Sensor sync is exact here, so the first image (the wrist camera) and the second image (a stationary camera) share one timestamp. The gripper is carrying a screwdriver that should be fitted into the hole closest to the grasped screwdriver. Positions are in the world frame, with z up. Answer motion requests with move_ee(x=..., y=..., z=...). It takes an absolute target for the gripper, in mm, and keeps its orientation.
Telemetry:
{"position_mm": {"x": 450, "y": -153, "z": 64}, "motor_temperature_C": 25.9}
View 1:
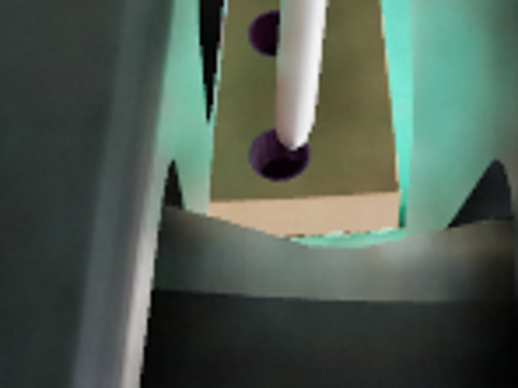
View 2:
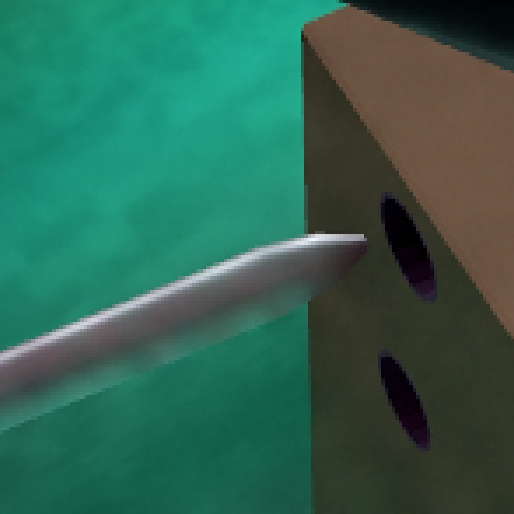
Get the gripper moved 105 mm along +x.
move_ee(x=555, y=-153, z=64)
